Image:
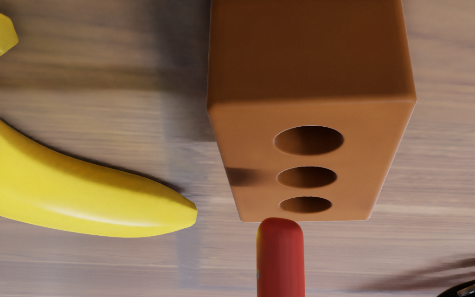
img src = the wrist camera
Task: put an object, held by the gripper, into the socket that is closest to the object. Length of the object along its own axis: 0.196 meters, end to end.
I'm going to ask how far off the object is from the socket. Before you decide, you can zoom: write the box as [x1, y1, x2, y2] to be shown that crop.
[170, 77, 390, 297]
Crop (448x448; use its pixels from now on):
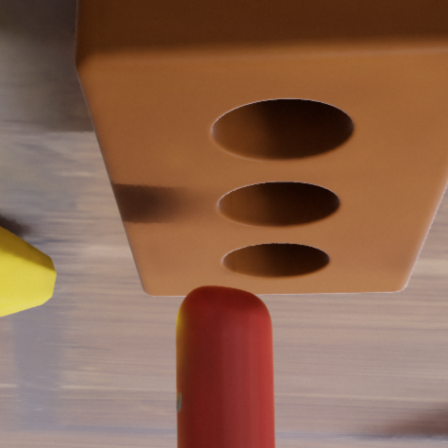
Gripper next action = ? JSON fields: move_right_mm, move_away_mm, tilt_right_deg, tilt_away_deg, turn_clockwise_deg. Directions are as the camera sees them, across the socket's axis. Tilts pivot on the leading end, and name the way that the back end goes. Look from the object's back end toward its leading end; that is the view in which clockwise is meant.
{"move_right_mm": 9.3, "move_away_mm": 2.2, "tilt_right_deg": 5, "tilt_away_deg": 1, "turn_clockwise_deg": 0}
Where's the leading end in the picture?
(223, 291)
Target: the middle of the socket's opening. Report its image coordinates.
(278, 205)
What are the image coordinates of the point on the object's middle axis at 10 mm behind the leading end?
(219, 352)
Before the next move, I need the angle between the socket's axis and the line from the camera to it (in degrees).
67
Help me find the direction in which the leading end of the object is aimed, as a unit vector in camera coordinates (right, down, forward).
[0.10, -0.89, 0.44]
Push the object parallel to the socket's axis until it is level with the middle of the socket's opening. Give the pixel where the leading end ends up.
(221, 202)
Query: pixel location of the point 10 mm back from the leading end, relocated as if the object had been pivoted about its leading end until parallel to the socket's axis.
(224, 352)
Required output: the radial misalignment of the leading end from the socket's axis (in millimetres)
9.6
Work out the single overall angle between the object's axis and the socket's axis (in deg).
5
